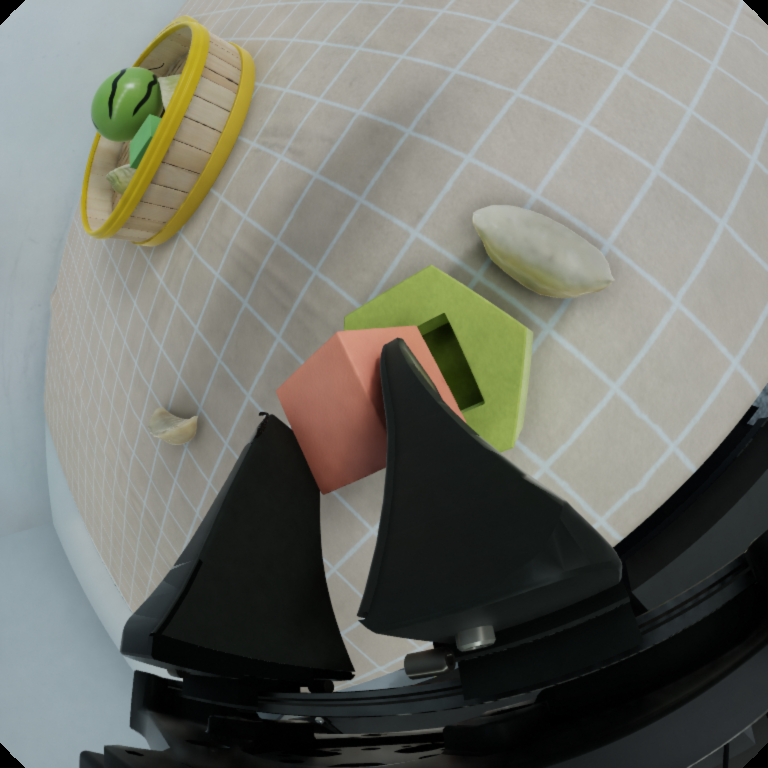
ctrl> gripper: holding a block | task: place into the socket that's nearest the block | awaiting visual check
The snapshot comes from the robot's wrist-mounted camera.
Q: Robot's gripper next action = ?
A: Tilt the block's tail end 13° nearer to the camera, pivoting on its leading end. Turn it 5° clockwise, as seen from its tail end. Move the block 0.5 cm toward the top of the picture and 0.3 cm nearer to the camera. Then push it straight in.

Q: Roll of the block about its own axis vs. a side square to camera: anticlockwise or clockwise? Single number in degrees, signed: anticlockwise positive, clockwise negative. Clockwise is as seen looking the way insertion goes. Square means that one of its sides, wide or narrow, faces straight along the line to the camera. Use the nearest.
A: 11
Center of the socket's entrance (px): (422, 377)
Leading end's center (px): (404, 396)
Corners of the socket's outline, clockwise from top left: (366, 353), (444, 311), (485, 403), (402, 437)
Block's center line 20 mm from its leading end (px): (364, 409)
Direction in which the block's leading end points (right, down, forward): [0.63, -0.17, 0.76]
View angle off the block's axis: 38°
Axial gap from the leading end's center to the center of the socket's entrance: 1.5 cm
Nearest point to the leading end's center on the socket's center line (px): (407, 380)
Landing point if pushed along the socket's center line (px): (420, 391)
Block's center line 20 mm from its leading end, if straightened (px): (376, 405)
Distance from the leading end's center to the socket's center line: 0.5 cm
